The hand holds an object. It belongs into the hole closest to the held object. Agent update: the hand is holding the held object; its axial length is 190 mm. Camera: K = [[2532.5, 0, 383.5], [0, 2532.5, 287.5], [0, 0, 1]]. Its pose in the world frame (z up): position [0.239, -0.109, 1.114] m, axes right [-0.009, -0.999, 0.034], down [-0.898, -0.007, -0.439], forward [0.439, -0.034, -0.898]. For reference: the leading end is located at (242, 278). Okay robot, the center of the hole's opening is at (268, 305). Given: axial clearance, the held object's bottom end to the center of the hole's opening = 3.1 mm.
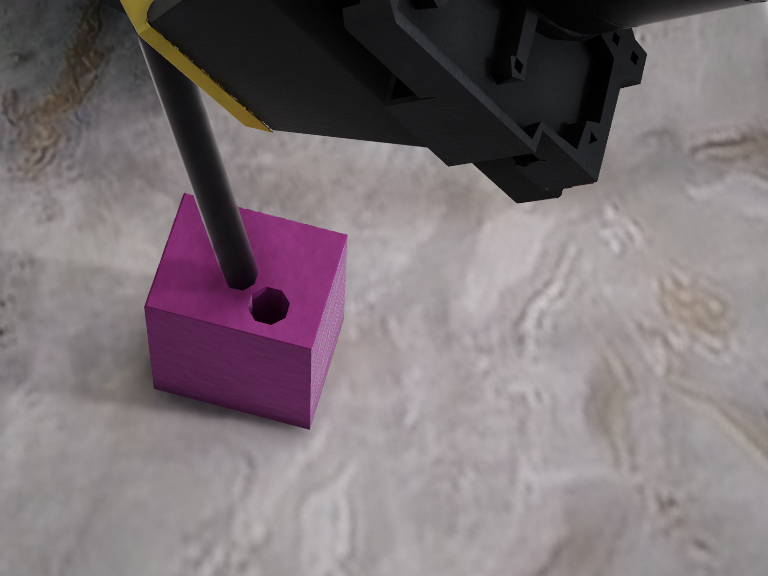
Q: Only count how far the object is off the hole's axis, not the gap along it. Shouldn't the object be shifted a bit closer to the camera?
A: Yes

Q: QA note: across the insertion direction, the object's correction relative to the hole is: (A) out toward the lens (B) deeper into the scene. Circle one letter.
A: A

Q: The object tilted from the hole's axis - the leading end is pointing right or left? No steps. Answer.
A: Right

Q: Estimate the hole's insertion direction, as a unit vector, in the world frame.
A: [0.00, 0.00, -1.00]

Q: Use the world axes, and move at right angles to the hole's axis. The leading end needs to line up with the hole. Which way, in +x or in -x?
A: -x

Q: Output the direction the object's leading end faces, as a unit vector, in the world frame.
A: [-0.03, -0.14, -0.99]

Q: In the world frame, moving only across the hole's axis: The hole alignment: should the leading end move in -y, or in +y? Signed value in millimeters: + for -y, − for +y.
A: 6

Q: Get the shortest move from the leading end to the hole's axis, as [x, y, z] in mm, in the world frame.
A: [-5.7, -6.3, 0.0]

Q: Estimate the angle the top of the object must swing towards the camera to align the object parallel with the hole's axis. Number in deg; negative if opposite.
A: 2

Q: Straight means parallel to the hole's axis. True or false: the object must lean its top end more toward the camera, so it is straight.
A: True

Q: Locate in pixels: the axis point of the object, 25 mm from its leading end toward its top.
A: (224, 226)

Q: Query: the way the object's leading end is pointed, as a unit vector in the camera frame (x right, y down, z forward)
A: [0.11, 0.46, 0.88]

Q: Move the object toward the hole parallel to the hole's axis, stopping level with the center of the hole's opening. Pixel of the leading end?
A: (242, 283)
